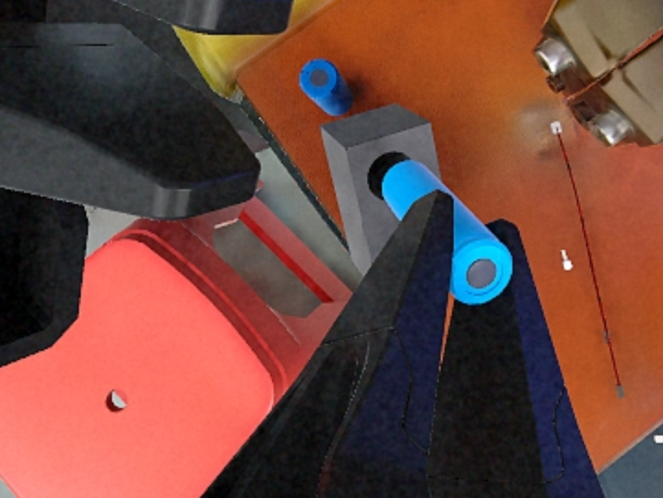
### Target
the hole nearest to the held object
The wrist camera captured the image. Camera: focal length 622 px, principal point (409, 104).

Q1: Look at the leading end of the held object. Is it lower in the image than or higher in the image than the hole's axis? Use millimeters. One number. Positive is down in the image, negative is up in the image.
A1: -4.9
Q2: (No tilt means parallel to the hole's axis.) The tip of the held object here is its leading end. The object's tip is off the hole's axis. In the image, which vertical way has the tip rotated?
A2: Up
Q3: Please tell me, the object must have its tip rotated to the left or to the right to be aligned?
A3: To the left.
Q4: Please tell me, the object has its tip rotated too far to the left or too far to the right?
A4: Too far to the right.
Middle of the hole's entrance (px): (392, 176)
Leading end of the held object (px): (406, 184)
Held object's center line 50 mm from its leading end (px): (482, 274)
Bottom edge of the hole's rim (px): (392, 200)
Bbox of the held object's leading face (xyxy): [381, 159, 430, 208]
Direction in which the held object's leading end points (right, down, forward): [-0.31, -0.24, 0.92]
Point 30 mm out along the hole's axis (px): (430, 208)
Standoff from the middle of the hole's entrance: 22.5 mm
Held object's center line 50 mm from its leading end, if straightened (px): (496, 258)
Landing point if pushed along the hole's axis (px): (379, 162)
